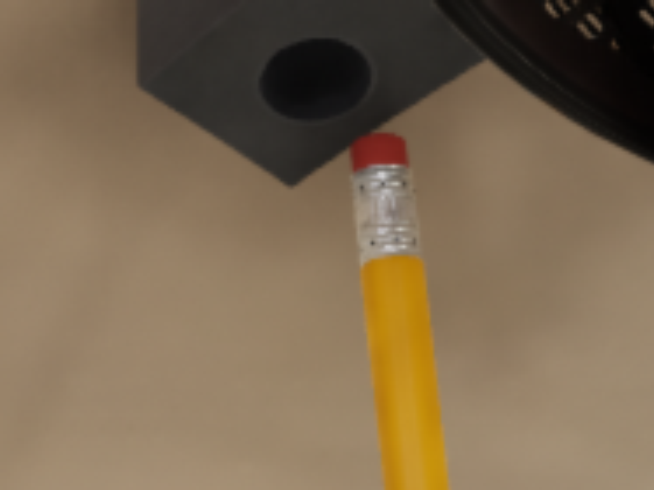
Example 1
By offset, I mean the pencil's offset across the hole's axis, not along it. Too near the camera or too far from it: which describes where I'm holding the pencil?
Too far from it.
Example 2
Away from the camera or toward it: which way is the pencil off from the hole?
away
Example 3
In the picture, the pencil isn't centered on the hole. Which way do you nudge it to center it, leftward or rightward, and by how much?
Leftward, 5.8 mm
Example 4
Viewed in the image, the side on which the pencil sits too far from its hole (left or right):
Right
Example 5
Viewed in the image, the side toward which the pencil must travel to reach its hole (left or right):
Left
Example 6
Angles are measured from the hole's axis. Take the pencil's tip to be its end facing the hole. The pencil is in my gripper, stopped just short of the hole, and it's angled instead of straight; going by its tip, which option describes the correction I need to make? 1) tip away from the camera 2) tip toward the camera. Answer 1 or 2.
1
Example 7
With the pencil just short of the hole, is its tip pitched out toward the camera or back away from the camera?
Out toward the camera
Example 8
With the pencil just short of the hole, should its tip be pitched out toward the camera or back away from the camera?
Back away from the camera
